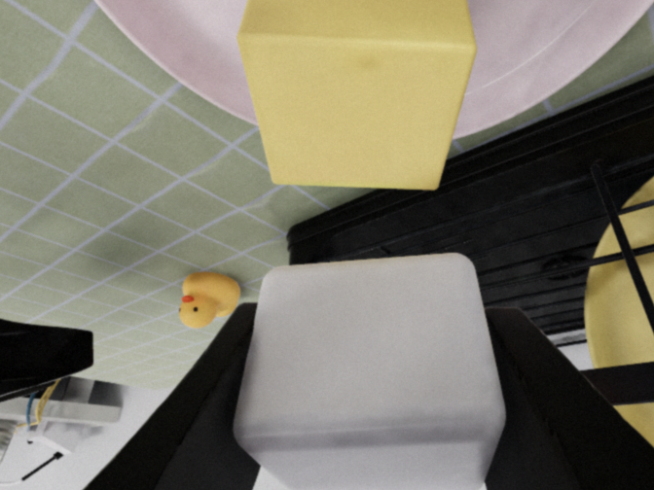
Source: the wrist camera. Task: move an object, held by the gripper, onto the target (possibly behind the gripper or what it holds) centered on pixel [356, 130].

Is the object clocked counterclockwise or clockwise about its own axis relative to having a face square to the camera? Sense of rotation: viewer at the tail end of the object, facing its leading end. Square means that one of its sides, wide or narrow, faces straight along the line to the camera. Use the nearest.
Counterclockwise

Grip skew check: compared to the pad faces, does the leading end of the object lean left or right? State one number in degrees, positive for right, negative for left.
0

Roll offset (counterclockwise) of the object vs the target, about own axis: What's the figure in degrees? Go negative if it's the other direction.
9

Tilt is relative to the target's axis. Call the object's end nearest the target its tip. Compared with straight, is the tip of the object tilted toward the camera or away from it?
The tip is tilted 11° away from the camera.

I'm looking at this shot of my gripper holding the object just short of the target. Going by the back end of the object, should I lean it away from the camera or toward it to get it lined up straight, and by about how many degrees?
Away from the camera, 11°

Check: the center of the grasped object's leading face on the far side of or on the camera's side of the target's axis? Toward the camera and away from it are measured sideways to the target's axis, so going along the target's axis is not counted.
Far side

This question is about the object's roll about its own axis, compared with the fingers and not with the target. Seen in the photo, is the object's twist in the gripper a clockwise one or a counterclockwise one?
It's a counterclockwise twist.

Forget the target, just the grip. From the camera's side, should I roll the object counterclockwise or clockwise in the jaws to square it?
clockwise

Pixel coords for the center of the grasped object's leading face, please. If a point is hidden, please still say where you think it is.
(376, 309)

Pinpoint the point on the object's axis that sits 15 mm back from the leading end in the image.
(377, 391)

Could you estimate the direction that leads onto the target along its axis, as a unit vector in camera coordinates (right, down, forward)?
[0.00, -0.84, 0.55]

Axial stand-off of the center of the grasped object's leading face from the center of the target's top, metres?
0.0237 m

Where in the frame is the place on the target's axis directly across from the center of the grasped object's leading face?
(353, 252)

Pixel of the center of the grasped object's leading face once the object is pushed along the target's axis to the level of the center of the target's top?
(375, 204)
